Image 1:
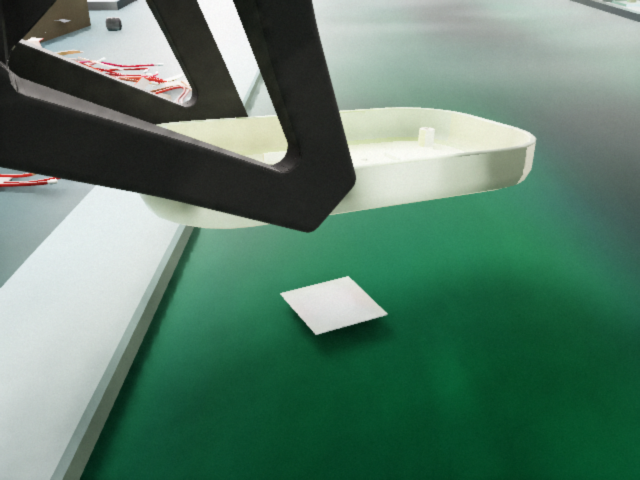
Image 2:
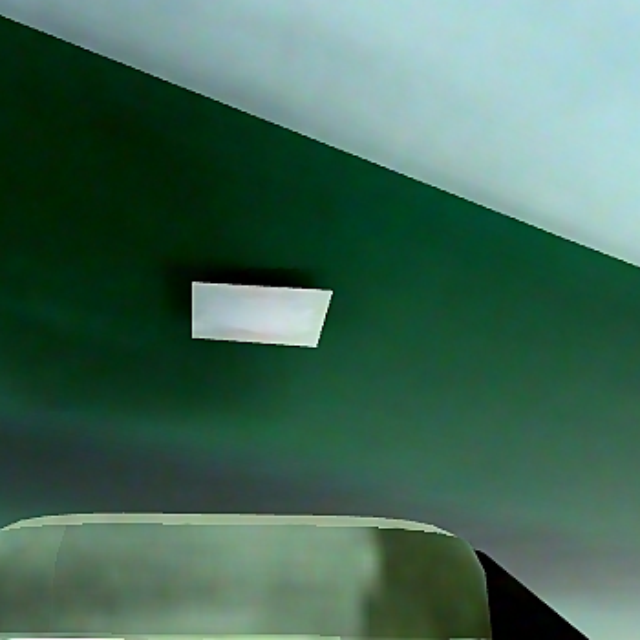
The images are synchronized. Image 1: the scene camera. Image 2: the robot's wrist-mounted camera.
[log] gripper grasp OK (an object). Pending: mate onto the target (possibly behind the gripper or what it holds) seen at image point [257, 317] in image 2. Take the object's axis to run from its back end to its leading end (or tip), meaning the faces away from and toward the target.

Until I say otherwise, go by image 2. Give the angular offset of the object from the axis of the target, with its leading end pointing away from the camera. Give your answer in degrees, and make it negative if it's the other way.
-4
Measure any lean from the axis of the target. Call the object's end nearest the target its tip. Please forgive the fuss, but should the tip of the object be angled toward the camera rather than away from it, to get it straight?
No
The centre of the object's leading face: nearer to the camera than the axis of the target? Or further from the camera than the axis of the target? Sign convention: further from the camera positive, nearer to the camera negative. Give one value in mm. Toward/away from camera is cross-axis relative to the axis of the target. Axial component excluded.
-0.2
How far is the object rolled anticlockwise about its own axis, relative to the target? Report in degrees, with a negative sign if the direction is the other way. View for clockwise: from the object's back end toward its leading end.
0
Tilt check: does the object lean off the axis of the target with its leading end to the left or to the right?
left
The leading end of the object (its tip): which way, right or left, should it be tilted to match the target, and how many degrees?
Right, 4°
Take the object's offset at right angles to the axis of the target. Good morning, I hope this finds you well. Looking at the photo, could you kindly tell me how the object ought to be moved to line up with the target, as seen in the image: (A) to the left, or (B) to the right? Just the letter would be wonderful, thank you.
B
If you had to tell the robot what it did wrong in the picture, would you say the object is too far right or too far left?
I'd say it's too far left.
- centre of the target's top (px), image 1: (332, 303)
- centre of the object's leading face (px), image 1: (334, 177)
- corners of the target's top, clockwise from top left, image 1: (280, 293), (348, 275), (388, 313), (314, 335)
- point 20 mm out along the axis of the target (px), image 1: (332, 240)
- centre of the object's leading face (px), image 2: (227, 560)
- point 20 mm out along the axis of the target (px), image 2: (248, 433)
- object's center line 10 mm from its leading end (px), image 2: (226, 637)
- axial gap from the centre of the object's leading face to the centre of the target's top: 38.8 mm
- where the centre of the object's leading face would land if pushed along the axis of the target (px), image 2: (248, 315)
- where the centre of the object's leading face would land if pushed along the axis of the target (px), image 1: (334, 305)
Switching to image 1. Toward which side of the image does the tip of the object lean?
Left
